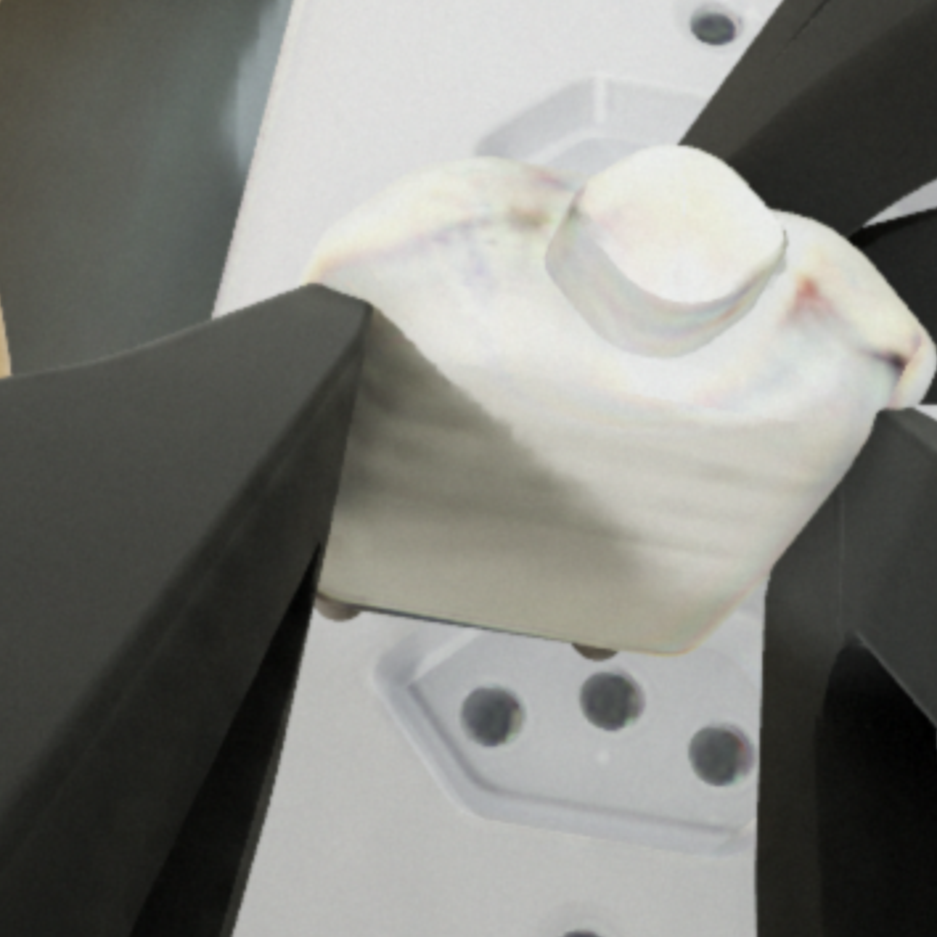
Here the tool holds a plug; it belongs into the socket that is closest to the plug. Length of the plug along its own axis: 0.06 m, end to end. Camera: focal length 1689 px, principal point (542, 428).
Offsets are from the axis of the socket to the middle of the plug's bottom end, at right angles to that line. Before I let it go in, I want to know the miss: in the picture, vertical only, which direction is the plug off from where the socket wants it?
Up
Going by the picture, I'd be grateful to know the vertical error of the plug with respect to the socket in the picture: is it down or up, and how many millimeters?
Up, 6.1 mm
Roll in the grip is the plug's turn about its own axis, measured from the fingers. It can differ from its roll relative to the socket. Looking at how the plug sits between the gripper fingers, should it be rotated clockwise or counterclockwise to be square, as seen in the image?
Clockwise
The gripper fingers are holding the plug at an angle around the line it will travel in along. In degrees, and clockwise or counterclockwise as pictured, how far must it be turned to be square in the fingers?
3 degrees, clockwise
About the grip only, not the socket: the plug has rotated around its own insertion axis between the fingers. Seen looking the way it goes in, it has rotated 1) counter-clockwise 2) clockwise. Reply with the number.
1
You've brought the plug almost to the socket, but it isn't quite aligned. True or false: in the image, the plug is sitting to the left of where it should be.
True
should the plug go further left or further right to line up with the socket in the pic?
further right
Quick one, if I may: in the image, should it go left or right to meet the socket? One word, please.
right
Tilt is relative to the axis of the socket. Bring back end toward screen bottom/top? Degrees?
Toward screen bottom, 3°
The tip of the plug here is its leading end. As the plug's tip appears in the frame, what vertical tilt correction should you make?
Tip tilted up
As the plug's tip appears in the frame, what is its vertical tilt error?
Tip tilted down
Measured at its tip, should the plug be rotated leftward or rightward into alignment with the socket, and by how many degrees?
Rightward, 8°
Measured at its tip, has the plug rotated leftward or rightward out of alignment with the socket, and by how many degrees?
Leftward, 8°
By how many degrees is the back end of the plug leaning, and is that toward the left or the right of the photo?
8°, toward the right.
